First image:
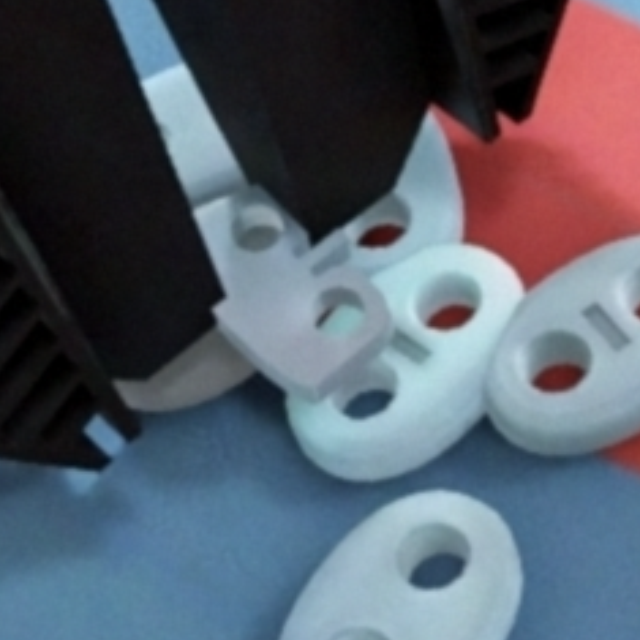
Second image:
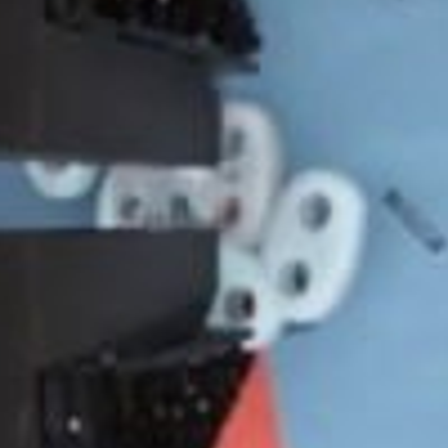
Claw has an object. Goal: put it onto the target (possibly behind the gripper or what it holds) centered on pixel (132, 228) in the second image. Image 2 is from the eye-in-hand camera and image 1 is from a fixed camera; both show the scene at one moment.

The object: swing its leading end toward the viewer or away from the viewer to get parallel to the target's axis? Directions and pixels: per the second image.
Away
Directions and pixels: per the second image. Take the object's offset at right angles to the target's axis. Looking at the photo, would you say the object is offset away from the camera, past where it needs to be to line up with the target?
No
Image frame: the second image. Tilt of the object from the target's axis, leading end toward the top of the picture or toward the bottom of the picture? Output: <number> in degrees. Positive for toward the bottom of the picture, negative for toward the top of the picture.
-1
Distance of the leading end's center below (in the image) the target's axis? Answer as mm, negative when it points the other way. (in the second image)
-4.4
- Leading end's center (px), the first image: (290, 296)
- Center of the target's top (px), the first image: (404, 344)
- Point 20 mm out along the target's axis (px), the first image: (355, 202)
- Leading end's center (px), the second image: (168, 200)
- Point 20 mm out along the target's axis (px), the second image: (51, 226)
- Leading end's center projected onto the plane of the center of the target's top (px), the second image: (178, 200)
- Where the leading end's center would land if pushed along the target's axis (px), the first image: (297, 314)
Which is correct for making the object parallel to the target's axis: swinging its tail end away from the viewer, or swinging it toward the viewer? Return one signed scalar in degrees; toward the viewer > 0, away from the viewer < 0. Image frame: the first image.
-7
